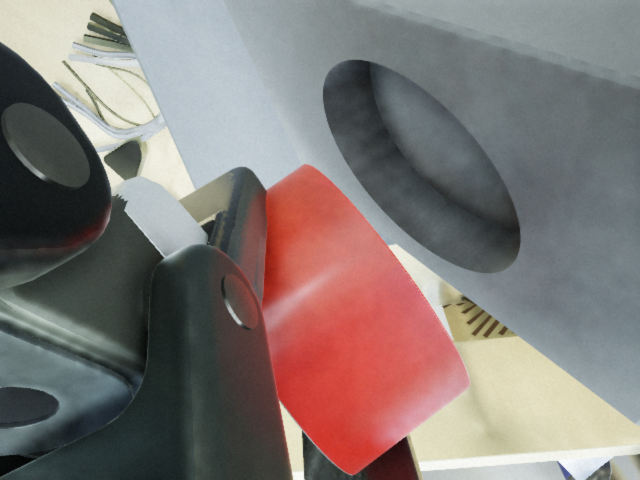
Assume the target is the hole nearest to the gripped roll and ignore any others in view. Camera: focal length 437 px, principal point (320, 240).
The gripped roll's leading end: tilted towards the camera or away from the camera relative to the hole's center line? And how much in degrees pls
towards, 6°
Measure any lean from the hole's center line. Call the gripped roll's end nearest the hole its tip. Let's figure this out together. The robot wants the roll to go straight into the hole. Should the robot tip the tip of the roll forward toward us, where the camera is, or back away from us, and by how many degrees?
Back away from us, 6 degrees.
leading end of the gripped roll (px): (379, 273)
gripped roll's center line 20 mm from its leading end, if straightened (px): (302, 344)
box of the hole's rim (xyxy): [322, 59, 520, 273]
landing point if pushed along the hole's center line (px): (445, 213)
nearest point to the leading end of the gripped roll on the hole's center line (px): (342, 234)
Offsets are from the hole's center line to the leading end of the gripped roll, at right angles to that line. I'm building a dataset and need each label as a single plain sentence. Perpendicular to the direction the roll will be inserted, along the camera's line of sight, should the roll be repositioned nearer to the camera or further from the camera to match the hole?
It should be repositioned further from the camera.
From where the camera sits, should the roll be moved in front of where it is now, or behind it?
behind
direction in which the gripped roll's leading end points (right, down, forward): [0.81, -0.58, 0.07]
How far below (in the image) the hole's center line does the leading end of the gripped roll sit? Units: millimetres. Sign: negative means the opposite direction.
10.6
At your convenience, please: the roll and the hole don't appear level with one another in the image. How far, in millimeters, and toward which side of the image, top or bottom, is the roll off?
Toward the bottom, 10.6 mm
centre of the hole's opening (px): (408, 176)
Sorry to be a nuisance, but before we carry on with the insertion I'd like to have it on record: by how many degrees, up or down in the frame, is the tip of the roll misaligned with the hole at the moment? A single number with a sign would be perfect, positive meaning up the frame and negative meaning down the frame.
-6°
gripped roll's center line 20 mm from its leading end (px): (295, 334)
